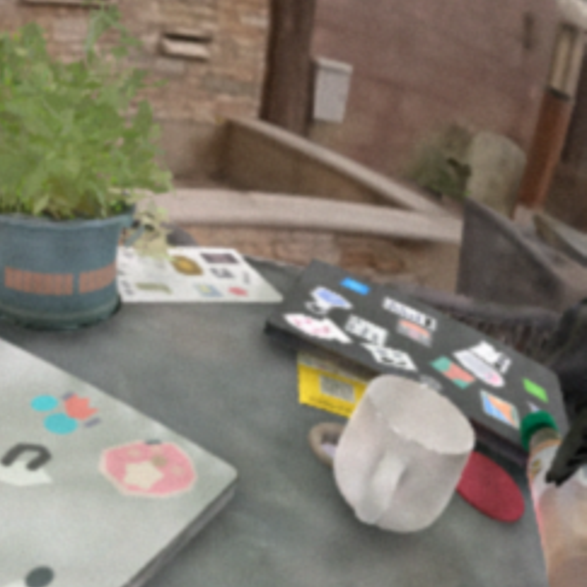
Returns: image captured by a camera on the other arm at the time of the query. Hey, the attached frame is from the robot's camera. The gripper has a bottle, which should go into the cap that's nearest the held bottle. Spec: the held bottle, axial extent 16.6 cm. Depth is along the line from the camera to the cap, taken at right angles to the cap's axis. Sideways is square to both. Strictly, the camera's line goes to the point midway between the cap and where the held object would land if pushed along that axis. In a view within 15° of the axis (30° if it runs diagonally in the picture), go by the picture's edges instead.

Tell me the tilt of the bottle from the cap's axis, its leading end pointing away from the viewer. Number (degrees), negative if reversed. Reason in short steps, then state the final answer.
If it were straight, the bottle would be seen about 45° from end-on
It's seen about 37° from end-on
Its rear end leans 45 - 37 = 8° toward the viewer, so its leading end points away from the viewer
=> 8
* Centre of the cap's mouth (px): (540, 439)
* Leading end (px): (546, 444)
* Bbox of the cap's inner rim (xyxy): [524, 424, 556, 452]
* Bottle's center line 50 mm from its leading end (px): (557, 478)
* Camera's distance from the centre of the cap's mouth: 65.2 cm
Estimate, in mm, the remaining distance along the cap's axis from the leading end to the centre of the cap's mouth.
Unclear from this far: about 0 to 28 mm. A closer look would settle it.
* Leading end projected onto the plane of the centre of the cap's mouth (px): (543, 432)
